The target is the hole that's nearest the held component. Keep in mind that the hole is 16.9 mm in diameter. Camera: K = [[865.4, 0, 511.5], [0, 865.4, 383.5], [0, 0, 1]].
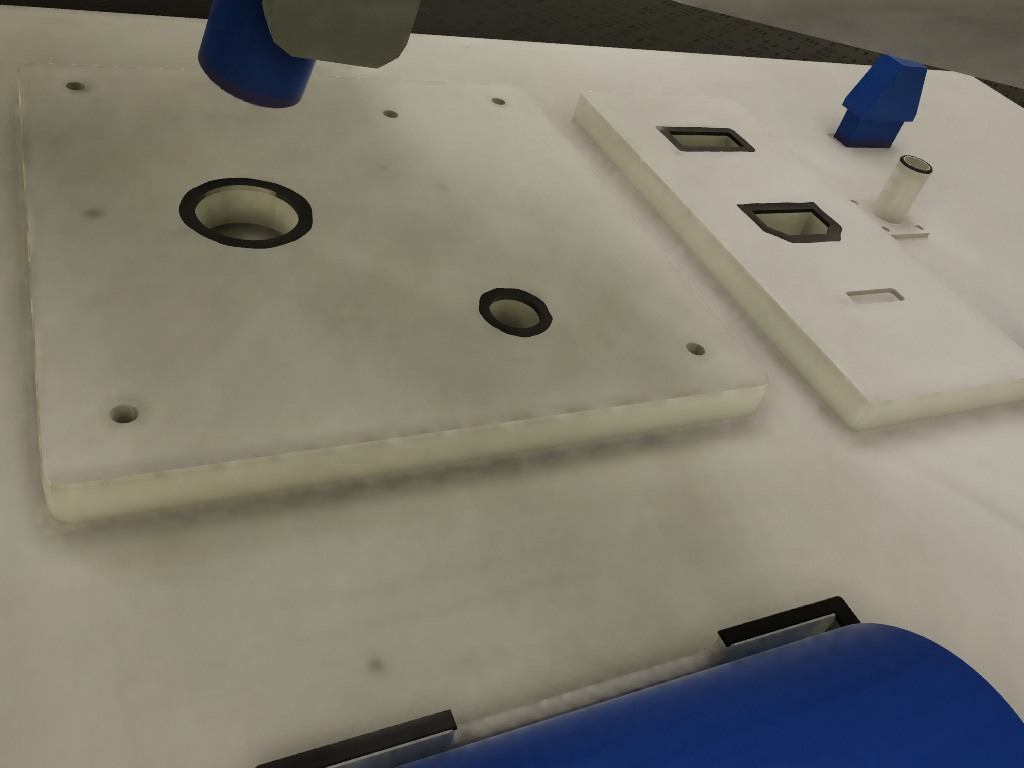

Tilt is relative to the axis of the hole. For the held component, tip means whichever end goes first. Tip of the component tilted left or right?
Left

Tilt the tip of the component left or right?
Right

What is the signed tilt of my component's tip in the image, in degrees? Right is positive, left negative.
-14.4°

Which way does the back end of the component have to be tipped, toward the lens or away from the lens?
Away from the lens

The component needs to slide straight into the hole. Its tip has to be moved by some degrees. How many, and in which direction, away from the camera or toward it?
5.8 degrees, toward the camera.

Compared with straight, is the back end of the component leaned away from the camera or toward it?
Toward the camera
